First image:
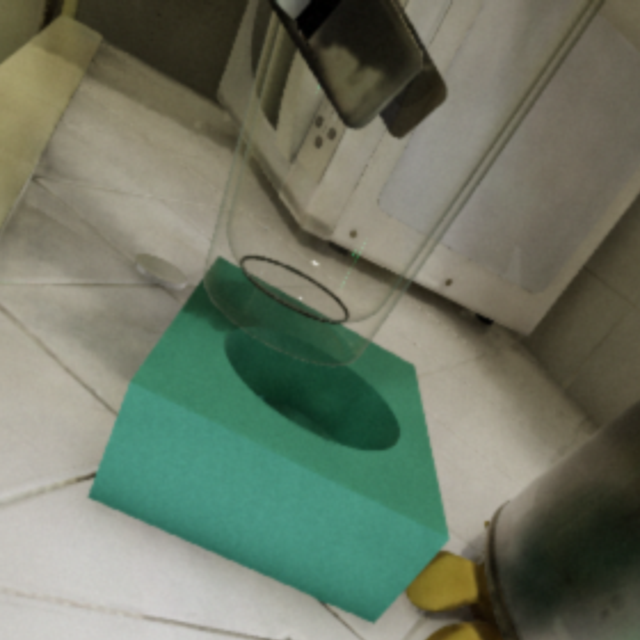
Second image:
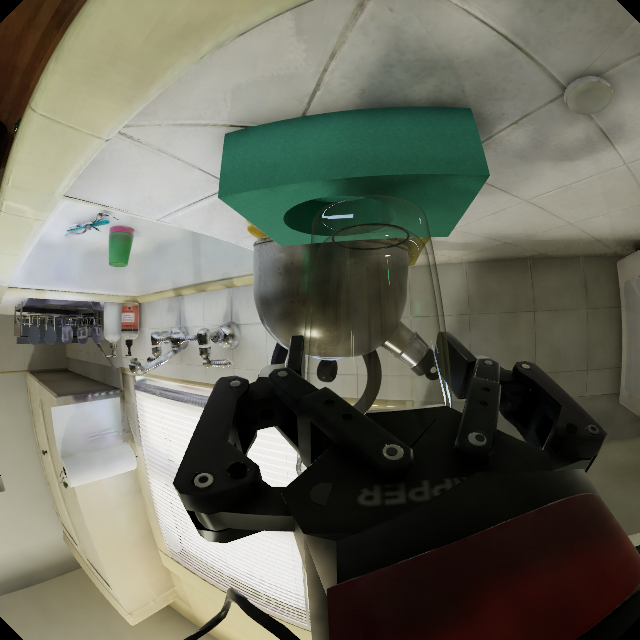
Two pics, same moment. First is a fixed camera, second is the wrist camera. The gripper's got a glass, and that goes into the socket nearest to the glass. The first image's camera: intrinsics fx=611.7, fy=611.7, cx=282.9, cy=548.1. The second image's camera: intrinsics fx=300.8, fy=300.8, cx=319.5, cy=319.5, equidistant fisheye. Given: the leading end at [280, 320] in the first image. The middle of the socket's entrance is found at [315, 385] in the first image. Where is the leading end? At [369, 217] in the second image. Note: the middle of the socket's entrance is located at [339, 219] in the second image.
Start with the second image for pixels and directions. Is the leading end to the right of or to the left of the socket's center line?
Right
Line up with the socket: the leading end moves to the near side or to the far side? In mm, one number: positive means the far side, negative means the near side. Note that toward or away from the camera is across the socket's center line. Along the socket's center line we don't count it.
21.5
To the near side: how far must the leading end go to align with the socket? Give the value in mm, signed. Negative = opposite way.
-21.5
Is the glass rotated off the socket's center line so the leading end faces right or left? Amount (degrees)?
0 degrees
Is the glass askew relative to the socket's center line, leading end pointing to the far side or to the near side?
Far side
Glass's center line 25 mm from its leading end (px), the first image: [311, 255]
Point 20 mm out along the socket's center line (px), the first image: [344, 336]
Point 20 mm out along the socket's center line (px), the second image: [340, 249]
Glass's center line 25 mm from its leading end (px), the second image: [371, 260]
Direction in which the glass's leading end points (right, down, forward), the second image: [-0.02, -1.00, 0.06]
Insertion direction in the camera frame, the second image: [-0.03, -1.00, 0.03]
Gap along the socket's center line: 7.9 mm
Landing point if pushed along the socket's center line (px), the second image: [368, 204]
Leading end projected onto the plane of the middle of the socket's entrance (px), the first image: [271, 339]
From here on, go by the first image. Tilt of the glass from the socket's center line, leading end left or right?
Right
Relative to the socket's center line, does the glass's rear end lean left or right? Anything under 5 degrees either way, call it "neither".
neither
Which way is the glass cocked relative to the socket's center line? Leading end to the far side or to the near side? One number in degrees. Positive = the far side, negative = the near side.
0
